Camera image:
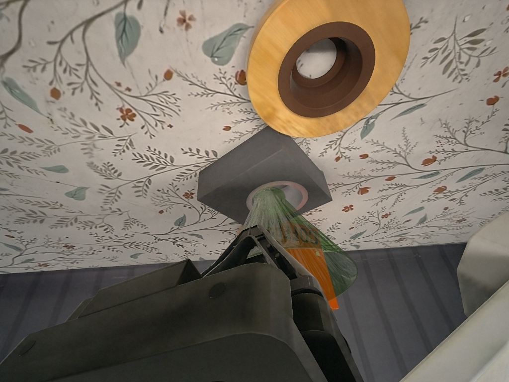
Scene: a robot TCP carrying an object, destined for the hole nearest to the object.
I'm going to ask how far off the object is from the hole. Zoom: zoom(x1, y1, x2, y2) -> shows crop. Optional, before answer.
zoom(150, 110, 320, 280)
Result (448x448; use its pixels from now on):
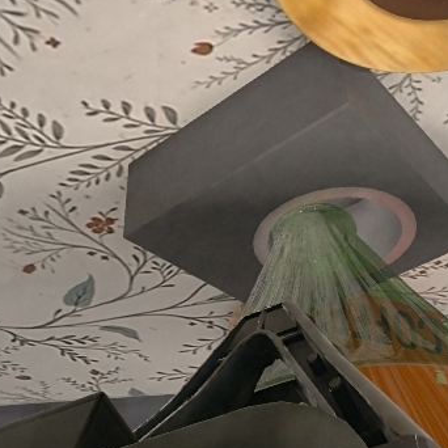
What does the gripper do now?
Tilt the object's rear end 7.6° further from the camera, pivoting on its leading end. Shift the object 7.5 mm to the right and 24.5 mm further from the camera. Then push it straight in.
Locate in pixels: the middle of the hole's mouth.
[334, 239]
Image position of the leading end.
[312, 232]
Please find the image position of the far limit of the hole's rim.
[339, 274]
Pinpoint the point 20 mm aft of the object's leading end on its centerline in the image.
[320, 278]
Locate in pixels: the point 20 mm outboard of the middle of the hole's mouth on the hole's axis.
[342, 284]
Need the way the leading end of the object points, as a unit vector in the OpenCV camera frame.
[-0.08, -0.70, 0.71]
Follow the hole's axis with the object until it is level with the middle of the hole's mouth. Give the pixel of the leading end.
[308, 203]
